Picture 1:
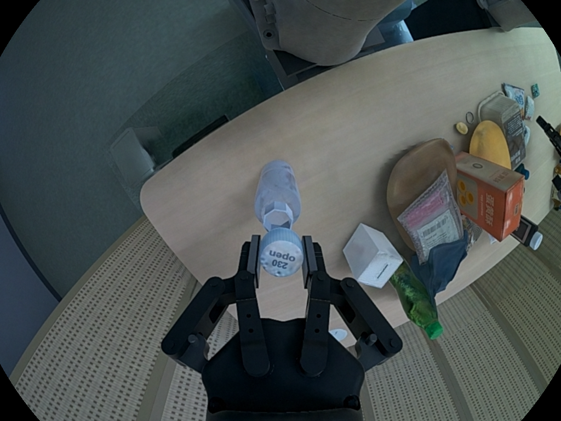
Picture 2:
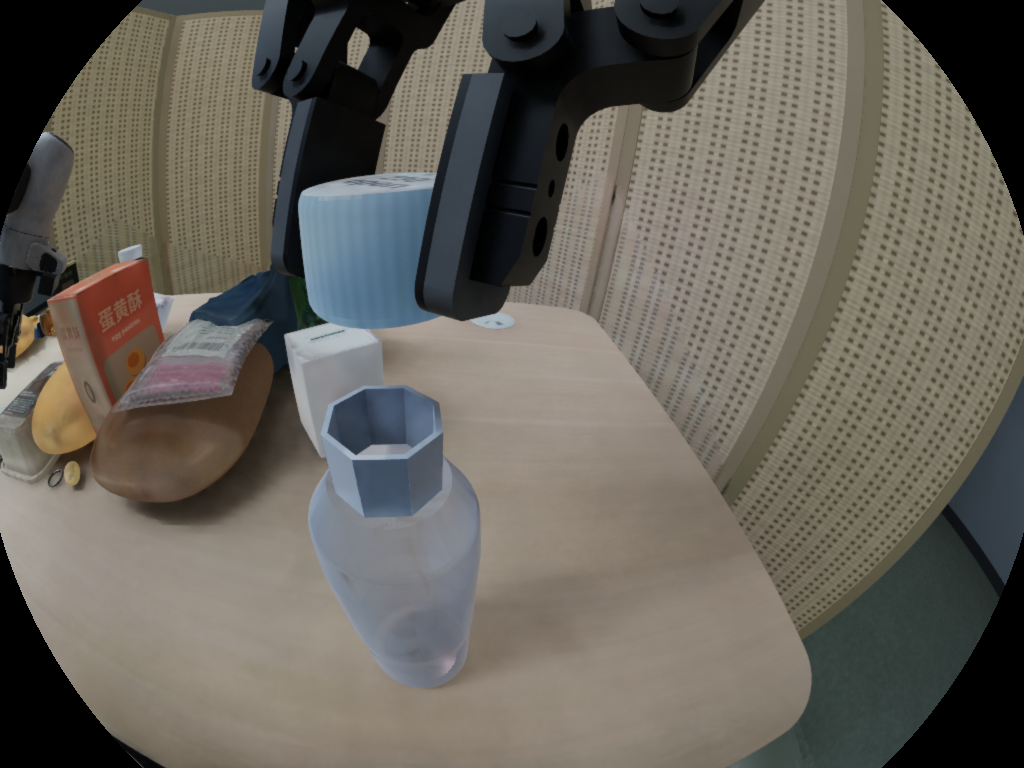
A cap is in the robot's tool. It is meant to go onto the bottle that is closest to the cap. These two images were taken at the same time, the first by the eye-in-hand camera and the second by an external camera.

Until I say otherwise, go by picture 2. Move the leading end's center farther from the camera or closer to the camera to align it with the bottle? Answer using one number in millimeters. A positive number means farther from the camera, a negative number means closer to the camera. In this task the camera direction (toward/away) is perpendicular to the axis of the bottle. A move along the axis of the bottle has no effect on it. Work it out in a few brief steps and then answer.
Picture 2: leading end at (391, 289), bottle at (382, 417)
Picture 1: leading end at (281, 246), bottle at (277, 222)
Let g be the gap along the axis, d the offset away from picture 2's camera, and s the offset to the right in picture 2
s ≈ 3.0 mm
In picture 2 it looks 25.8 mm out along the axis: 0.79 g + 0.61 d - 0.01 s = 25.8
In picture 1 it looks 2.5 mm across the axis (right is positive): 0.64 d - 0.77 s = 2.5
Solving: g = 26.9 mm, d = 7.5 mm
=> -7.5
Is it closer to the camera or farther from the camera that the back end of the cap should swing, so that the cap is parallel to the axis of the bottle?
farther
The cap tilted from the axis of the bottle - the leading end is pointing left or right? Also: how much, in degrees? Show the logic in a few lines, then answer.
Leading end at (391, 289)
20 mm back along its center line: (386, 192)
If it were straight, that would be at (394, 191)
The difference has a component of 8.8 px left
At about 5.3 px/mm, that's 8.8 / 5.3 = 1.7 mm
Its back end leans asin(1.7 / 20) = 5° that way, so its leading end points right
=> right, 5 degrees
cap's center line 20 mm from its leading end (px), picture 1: (281, 258)
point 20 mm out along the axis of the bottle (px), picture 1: (278, 234)
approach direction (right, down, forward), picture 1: [-0.01, -0.41, 0.91]
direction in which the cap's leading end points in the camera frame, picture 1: [-0.02, -0.30, 0.95]
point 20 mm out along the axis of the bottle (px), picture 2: (376, 335)
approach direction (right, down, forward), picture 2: [-0.13, 0.84, 0.52]
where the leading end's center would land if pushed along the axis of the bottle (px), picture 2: (393, 398)
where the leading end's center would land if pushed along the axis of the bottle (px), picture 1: (280, 230)
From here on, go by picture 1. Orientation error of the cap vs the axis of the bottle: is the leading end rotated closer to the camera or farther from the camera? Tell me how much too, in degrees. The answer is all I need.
farther, 7 degrees
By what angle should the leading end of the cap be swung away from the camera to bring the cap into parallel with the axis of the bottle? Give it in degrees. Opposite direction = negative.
-7
